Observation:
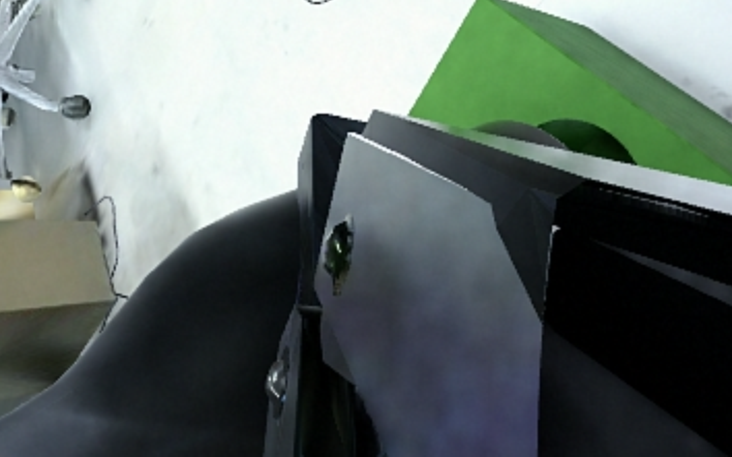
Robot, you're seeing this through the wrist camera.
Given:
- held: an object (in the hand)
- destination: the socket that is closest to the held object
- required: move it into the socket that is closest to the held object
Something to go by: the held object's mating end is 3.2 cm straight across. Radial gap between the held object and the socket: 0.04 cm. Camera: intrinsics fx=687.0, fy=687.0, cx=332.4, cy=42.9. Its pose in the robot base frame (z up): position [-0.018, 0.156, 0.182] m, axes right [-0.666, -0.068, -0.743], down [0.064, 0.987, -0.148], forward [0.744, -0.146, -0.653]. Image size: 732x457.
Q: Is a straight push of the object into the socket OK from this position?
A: No. Swing the object's tail end 15 degrees up in the image and 4 degrees away from the camera, pivoting on its leading end. Move the object 1 mm up in the image. Then push it straight in.

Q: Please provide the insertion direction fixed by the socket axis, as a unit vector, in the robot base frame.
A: [0.00, 0.00, -1.00]

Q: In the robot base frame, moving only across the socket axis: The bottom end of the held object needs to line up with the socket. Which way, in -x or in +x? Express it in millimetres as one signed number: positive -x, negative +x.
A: 0

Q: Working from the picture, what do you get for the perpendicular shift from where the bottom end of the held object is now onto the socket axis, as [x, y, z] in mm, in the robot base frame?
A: [0.4, -0.5, 0.0]

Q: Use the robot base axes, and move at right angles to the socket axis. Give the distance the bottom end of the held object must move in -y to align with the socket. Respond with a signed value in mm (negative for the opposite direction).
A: 0

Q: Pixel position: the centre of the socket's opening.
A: (566, 200)

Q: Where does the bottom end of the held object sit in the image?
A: (517, 203)

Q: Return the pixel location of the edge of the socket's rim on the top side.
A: (559, 119)

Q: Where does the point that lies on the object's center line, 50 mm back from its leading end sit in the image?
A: (337, 306)

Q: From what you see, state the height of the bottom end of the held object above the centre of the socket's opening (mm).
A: 18 mm

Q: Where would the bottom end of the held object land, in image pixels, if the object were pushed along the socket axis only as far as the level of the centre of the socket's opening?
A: (568, 202)

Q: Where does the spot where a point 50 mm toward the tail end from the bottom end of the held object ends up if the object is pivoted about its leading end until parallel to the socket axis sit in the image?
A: (310, 204)
